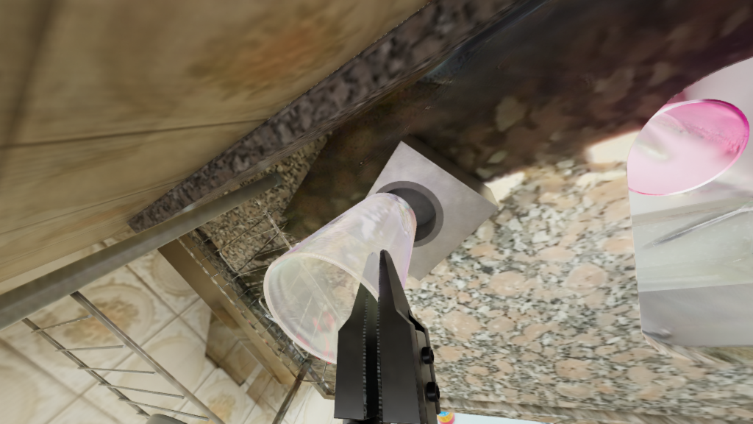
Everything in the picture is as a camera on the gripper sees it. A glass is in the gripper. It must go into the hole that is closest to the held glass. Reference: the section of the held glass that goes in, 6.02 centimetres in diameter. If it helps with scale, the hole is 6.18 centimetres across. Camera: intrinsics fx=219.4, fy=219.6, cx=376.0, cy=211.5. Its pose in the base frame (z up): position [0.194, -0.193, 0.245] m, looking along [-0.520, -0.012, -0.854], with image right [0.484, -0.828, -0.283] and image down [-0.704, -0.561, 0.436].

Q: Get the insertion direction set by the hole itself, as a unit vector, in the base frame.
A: [0.00, 0.00, -1.00]

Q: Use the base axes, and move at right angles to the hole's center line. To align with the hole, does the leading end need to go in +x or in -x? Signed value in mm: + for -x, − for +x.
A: -0.6

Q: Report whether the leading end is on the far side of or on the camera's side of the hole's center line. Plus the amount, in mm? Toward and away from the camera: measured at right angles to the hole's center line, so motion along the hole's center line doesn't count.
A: camera's side, 2.3 mm

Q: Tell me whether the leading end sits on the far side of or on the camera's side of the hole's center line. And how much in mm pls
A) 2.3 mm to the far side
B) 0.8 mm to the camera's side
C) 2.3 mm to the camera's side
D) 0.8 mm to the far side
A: C

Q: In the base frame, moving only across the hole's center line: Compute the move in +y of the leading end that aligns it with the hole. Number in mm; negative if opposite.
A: -14.2

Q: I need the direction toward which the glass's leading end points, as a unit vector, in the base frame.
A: [-0.04, -0.06, -1.00]

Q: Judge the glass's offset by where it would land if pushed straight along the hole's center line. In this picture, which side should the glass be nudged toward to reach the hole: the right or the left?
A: It should be nudged toward the right.

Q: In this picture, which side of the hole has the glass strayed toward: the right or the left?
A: It has strayed toward the left.

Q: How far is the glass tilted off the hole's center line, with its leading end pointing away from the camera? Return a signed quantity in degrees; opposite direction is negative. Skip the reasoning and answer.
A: +3

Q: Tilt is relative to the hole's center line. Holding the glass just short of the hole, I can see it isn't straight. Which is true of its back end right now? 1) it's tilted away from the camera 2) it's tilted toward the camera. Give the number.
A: 2

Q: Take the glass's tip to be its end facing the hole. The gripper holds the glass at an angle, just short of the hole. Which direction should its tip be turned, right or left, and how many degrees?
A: Left, 3 degrees

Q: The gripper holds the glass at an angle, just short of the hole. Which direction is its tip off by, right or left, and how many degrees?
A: Right, 3 degrees

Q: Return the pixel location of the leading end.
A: (386, 220)

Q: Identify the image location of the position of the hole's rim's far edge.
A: (394, 239)

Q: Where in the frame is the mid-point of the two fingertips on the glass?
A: (379, 248)

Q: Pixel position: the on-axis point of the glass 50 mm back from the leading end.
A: (367, 249)

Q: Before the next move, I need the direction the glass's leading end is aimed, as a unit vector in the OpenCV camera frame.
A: [0.32, -0.37, 0.87]

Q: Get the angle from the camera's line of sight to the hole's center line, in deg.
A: 29°

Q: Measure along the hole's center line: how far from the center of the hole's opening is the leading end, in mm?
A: 25.1 mm

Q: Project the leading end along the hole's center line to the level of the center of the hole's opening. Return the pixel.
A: (392, 209)

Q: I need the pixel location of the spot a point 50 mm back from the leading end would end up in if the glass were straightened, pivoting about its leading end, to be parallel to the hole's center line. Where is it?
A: (369, 253)
